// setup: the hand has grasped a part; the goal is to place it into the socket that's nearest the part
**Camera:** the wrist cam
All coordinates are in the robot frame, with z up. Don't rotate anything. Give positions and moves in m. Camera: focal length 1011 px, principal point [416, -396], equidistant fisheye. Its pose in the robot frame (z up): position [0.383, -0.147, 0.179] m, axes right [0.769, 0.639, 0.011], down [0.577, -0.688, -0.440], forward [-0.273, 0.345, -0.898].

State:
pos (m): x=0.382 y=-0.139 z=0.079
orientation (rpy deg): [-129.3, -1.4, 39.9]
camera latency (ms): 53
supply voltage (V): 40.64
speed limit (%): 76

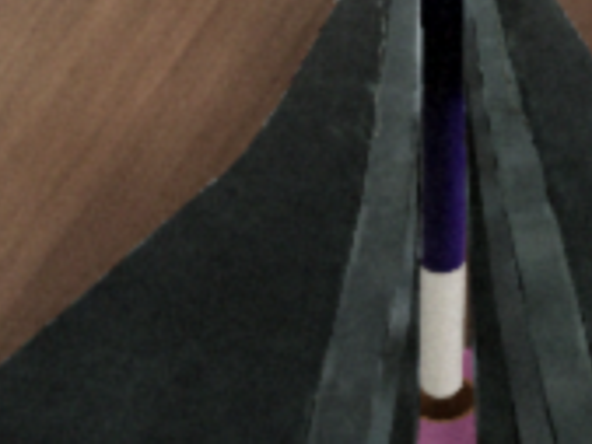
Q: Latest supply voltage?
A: 40.64 V

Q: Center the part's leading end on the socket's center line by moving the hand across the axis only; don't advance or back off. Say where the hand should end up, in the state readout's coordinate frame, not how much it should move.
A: x=0.382 y=-0.139 z=0.079
